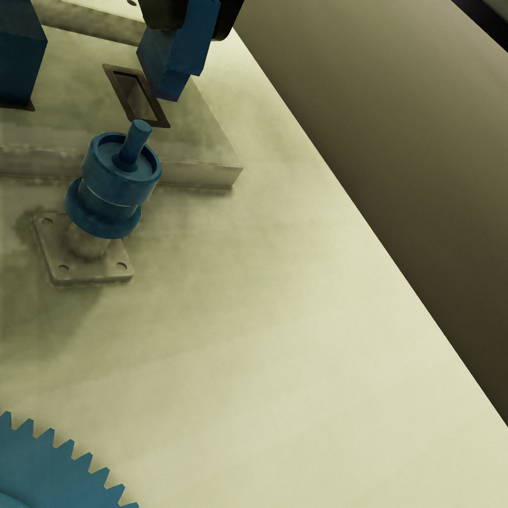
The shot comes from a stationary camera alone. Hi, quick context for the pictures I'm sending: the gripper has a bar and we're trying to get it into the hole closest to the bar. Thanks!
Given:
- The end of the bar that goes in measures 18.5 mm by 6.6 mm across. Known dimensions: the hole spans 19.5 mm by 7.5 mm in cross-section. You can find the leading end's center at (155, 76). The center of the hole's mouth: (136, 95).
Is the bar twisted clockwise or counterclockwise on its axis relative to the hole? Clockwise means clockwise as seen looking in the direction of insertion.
Clockwise
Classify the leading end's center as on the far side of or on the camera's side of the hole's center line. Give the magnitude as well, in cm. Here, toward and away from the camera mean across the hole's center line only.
0.08 cm to the far side
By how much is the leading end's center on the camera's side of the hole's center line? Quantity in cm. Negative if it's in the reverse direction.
-0.08
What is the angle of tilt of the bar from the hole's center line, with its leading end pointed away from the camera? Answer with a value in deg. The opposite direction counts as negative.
1
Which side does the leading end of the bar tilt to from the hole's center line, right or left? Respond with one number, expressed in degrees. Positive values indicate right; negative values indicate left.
0
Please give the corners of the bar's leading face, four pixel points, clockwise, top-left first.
(135, 52), (158, 58), (176, 102), (153, 97)
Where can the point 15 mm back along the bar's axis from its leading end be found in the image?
(179, 27)
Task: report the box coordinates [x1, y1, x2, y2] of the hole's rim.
[112, 70, 161, 121]
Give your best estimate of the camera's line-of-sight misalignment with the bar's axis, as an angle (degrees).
61
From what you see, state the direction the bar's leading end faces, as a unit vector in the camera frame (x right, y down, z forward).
[-0.49, 0.62, 0.62]
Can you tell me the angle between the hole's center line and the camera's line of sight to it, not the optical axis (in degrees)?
60
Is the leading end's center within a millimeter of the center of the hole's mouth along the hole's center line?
No
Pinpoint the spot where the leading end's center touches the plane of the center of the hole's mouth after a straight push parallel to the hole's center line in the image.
(145, 98)
